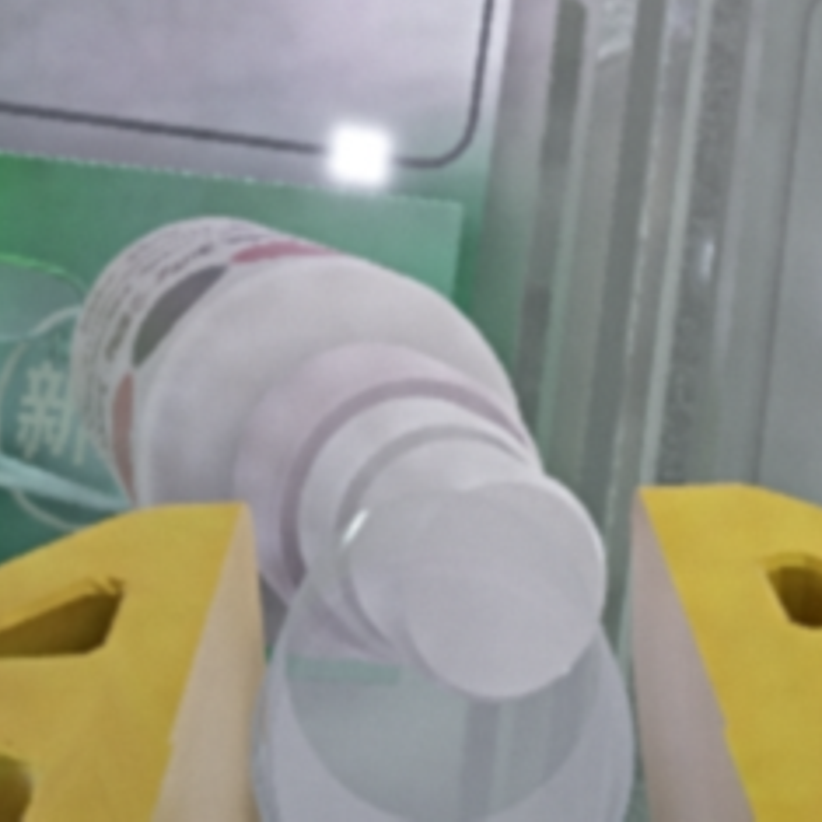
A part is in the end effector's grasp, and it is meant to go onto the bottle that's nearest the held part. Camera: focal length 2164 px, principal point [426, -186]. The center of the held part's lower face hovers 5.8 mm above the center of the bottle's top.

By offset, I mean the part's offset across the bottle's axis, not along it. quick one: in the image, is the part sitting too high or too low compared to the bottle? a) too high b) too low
b

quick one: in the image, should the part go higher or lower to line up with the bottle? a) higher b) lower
a

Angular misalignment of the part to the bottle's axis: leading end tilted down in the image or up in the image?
down

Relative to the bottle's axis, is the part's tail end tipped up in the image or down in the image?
up

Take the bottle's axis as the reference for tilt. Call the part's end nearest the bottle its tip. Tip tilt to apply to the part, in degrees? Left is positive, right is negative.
+14°
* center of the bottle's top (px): [503, 588]
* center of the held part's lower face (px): [442, 653]
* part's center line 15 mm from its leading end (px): [442, 707]
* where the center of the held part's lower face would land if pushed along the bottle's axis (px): [417, 627]
